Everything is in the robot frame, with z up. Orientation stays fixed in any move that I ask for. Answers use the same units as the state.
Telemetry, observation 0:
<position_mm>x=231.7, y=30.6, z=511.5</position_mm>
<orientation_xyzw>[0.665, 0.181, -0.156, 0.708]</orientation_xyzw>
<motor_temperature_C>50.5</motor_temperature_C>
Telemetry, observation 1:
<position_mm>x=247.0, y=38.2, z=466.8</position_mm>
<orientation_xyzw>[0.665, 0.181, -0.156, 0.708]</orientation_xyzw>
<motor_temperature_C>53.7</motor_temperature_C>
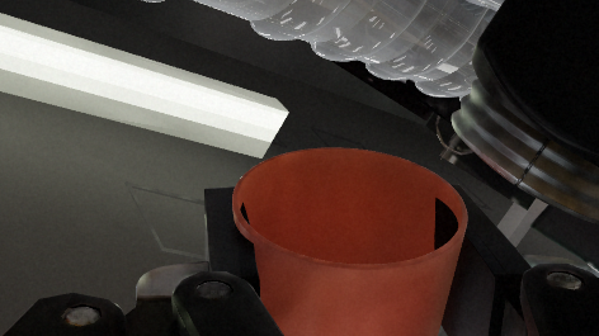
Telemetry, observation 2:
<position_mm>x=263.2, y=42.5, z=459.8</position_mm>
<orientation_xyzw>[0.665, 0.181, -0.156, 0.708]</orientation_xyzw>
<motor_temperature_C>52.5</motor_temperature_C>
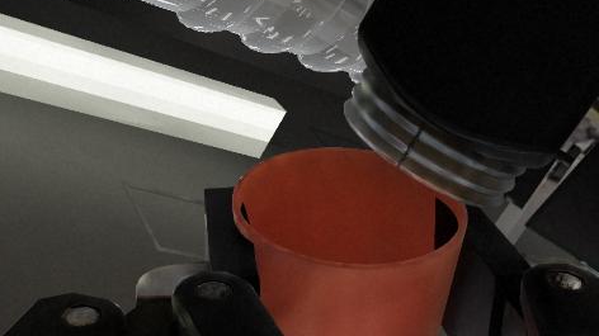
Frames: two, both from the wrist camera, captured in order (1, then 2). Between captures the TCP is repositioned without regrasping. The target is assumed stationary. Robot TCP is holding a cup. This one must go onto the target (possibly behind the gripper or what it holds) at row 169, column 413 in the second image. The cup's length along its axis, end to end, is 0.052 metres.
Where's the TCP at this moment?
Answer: x=263.2, y=42.5, z=459.8
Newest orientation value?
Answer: [0.665, 0.181, -0.156, 0.708]
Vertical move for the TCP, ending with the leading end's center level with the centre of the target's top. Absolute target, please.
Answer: x=263.2, y=42.5, z=449.9
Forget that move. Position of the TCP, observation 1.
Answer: x=247.0, y=38.2, z=466.8
